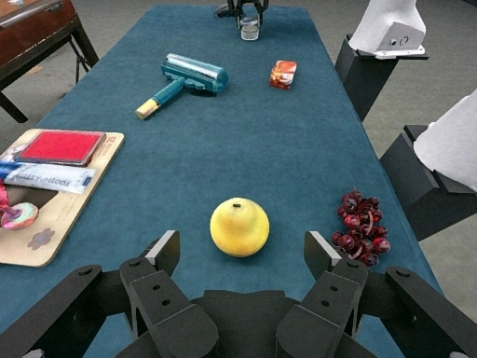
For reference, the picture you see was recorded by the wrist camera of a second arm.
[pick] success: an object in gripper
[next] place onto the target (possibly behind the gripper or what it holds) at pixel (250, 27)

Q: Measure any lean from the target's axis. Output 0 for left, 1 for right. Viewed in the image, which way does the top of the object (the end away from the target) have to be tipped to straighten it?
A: 1

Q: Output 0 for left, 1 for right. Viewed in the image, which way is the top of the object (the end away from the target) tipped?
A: 0
